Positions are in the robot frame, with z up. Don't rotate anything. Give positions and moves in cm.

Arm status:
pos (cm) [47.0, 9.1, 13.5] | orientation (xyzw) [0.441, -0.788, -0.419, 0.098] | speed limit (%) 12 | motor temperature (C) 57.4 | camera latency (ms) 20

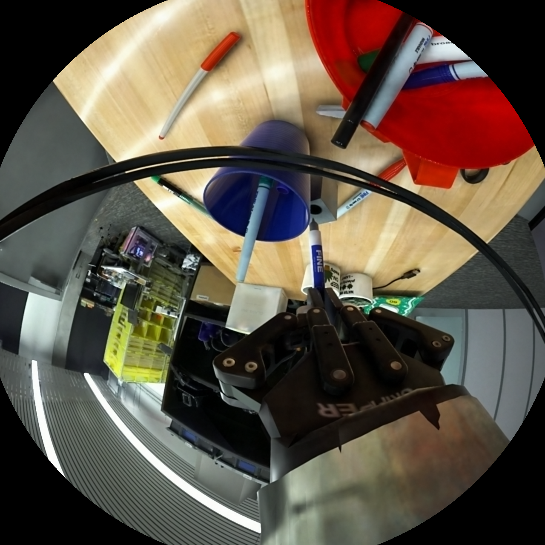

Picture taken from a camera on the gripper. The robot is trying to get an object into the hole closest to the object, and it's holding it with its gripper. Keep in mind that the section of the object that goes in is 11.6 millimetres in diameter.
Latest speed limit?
12%
